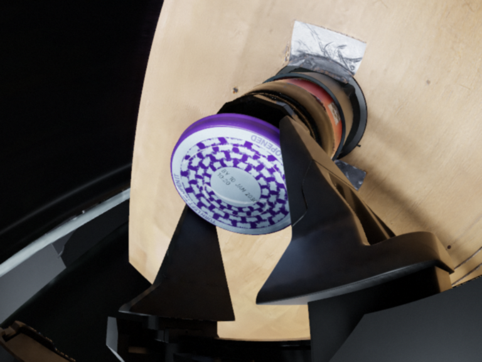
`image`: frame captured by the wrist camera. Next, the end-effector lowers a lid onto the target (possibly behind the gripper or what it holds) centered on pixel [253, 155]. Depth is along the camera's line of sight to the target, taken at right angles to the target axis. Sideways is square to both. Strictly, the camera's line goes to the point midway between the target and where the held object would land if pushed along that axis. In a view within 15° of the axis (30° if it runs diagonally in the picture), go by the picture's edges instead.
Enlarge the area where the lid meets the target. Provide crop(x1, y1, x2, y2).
crop(90, 20, 360, 290)
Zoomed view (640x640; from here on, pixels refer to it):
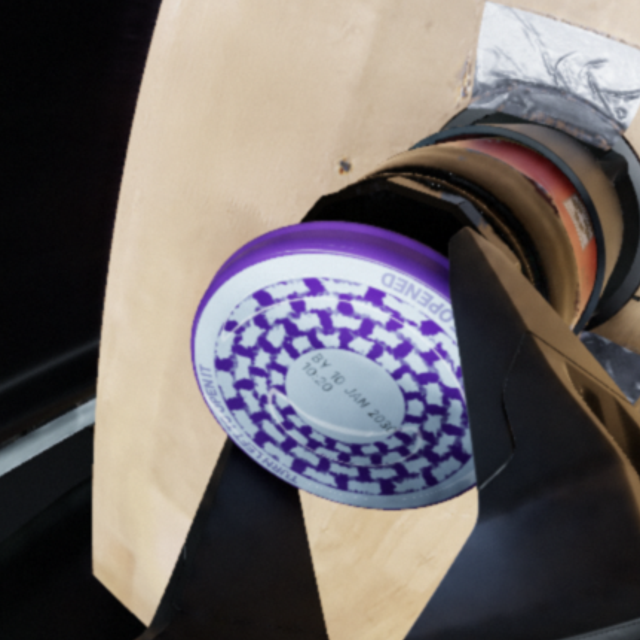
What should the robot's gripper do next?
Tilt the lid's back end 17.9° up in the image, pivoting on its leading end. Move the lid 4.6 mm up in the image and 4.6 mm towards the camera. Then slide it straight on.
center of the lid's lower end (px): [353, 377]
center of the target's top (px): [387, 322]
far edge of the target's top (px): [306, 387]
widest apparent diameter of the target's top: 278 px
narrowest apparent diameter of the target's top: 232 px
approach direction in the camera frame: [0.49, -0.41, 0.77]
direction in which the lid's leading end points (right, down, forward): [0.28, -0.63, 0.73]
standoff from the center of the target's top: 14.5 mm
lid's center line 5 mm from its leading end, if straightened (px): [340, 387]
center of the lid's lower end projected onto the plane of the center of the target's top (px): [386, 350]
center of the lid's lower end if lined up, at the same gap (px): [353, 347]
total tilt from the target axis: 17.9°
